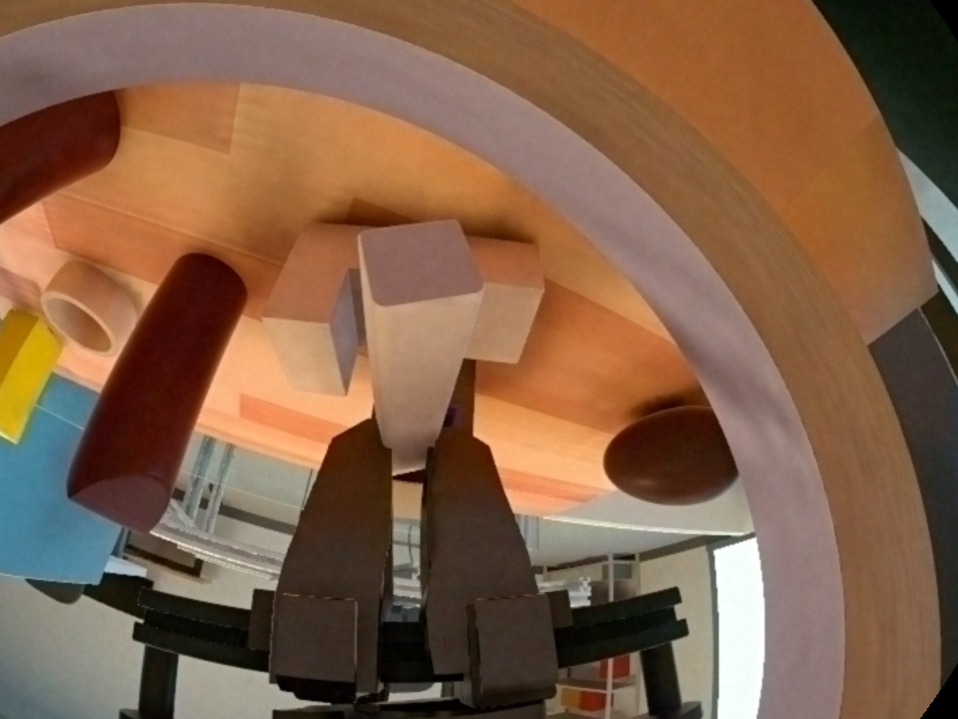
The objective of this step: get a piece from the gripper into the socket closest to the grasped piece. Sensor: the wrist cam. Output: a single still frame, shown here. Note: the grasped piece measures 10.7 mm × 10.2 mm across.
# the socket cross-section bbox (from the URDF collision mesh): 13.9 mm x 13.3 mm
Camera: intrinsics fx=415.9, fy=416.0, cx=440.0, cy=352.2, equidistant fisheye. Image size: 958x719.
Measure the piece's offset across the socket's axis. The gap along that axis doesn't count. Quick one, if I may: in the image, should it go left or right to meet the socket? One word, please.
right

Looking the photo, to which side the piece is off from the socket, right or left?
Left

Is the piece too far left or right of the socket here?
left

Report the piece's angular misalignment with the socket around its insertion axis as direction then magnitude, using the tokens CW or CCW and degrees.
CCW 20

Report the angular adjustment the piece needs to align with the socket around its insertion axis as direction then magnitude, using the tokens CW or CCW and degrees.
CW 20

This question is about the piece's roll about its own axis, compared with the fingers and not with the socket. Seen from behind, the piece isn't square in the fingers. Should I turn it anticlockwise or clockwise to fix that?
clockwise

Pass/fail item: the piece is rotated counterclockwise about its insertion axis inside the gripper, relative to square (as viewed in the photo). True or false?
True

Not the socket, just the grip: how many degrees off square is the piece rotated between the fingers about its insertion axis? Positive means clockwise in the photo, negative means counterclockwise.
-14°

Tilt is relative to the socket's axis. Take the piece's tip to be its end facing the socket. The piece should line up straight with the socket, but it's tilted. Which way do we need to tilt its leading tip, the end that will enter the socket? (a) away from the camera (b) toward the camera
b

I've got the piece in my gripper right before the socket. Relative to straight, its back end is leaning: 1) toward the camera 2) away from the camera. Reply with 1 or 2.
1

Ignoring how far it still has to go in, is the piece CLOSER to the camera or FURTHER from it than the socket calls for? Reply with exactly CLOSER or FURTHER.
CLOSER
